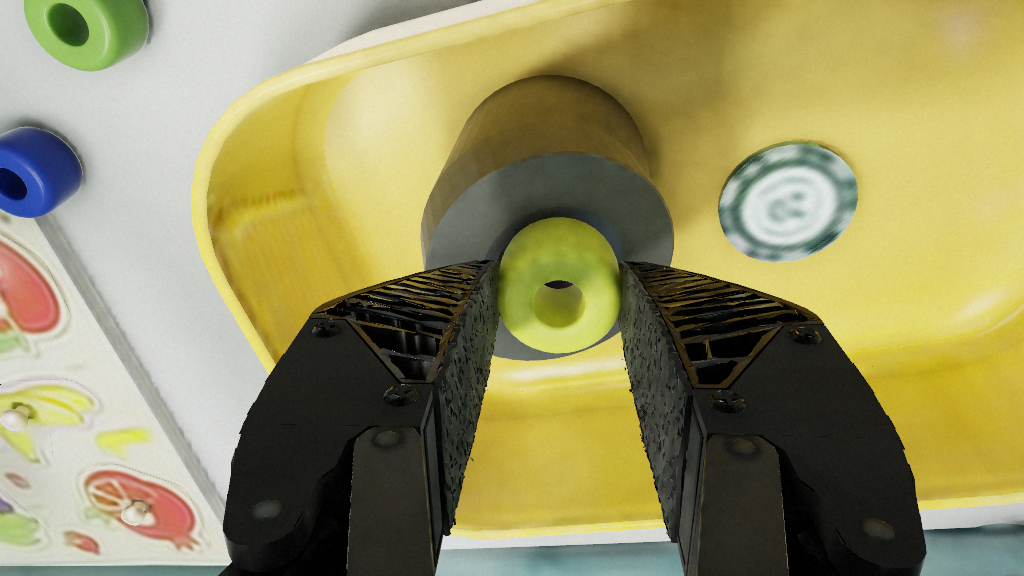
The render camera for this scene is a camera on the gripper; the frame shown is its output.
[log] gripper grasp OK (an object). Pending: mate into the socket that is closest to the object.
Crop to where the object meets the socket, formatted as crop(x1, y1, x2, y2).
crop(380, 60, 640, 320)
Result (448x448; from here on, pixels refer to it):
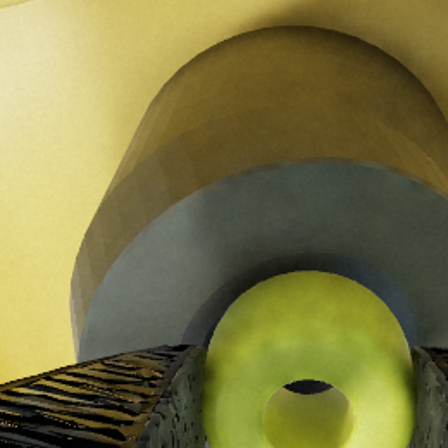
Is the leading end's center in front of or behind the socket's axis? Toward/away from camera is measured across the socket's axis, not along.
In front
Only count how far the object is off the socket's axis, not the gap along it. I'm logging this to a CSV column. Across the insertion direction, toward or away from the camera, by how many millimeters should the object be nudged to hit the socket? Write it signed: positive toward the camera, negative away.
-6.5
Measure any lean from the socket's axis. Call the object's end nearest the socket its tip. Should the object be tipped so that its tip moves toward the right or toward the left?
Its tip should move toward the left.
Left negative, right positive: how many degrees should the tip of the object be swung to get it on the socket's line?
-9°
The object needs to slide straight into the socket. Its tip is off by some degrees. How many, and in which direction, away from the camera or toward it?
14 degrees, away from the camera.
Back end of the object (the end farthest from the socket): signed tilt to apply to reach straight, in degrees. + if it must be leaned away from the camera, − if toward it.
14°
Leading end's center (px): (307, 356)
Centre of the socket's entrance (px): (298, 359)
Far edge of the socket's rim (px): (325, 430)
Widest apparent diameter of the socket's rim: 203 px
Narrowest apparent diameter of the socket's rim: 158 px
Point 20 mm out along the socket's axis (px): (331, 445)
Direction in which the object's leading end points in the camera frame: [0.06, -0.46, 0.88]
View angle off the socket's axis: 38°
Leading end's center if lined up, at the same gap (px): (310, 392)
